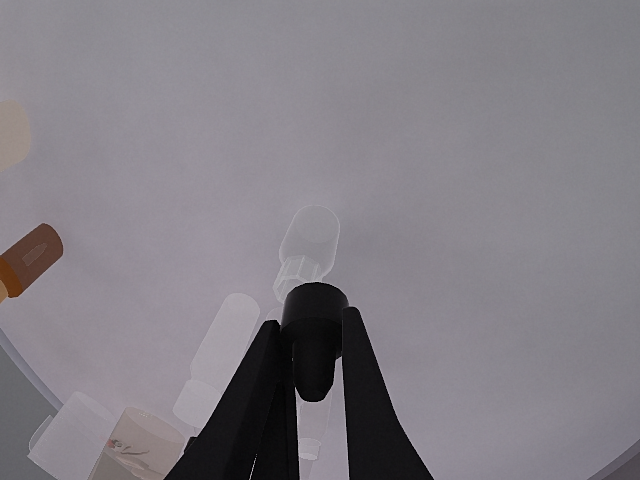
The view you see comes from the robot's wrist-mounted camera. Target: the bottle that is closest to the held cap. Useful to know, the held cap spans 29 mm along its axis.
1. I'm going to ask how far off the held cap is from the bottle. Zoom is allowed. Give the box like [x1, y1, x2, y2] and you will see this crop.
[210, 230, 420, 440]
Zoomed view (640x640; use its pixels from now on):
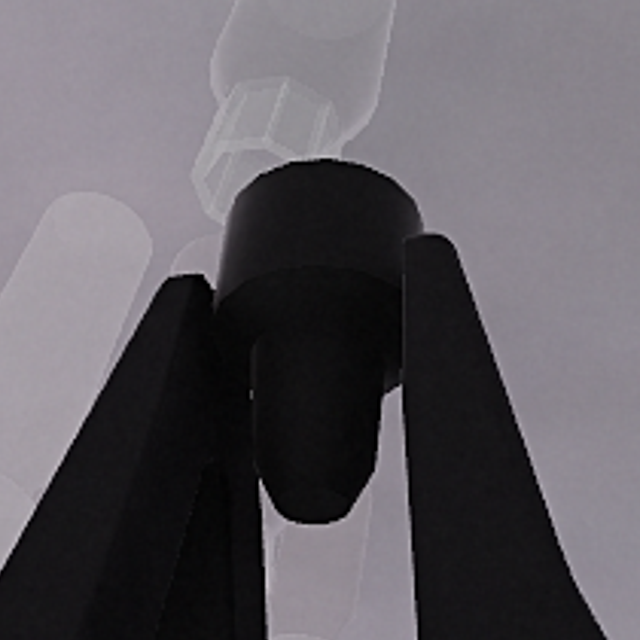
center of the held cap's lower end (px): (325, 233)
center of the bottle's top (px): (257, 191)
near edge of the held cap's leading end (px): (347, 159)
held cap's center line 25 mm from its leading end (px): (310, 460)
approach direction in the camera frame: [0.14, -0.51, 0.85]
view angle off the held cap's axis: 44°
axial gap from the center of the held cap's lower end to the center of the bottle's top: 7 mm
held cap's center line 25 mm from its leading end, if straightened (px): (275, 456)
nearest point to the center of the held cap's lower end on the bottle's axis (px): (243, 236)
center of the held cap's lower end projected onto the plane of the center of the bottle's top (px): (335, 188)

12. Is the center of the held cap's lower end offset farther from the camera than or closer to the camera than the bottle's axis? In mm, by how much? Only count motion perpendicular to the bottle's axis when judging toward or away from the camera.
closer, 3 mm
